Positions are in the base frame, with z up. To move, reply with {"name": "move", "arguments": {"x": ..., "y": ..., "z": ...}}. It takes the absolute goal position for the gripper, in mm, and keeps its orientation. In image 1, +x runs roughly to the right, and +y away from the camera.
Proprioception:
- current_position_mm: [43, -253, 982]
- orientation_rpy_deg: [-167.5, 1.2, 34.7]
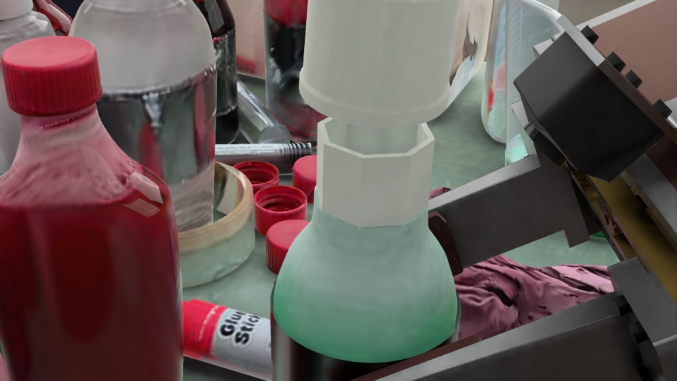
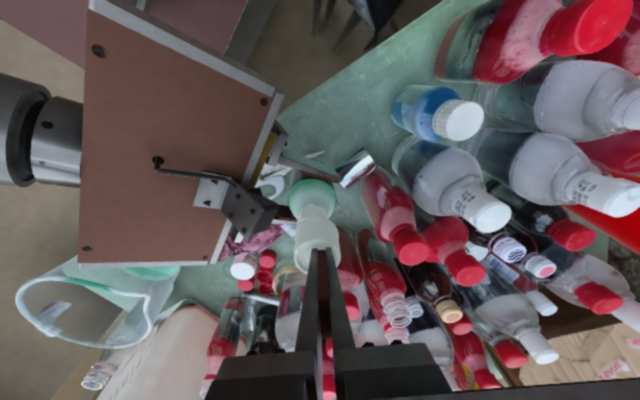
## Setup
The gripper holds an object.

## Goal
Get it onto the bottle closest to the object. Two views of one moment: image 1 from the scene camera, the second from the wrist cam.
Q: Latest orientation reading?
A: [-167.5, 1.2, 34.7]
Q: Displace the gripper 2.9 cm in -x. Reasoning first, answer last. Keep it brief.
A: Now at [43, -253, 982]
Move by [-29, 0, 0]
x: 43 - 29 = 14
y: -253 + 0 = -253
z: 982 + 0 = 982
=> {"name": "move", "arguments": {"x": 14, "y": -253, "z": 982}}
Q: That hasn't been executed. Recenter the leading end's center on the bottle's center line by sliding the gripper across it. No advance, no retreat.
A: {"name": "move", "arguments": {"x": 44, "y": -250, "z": 982}}
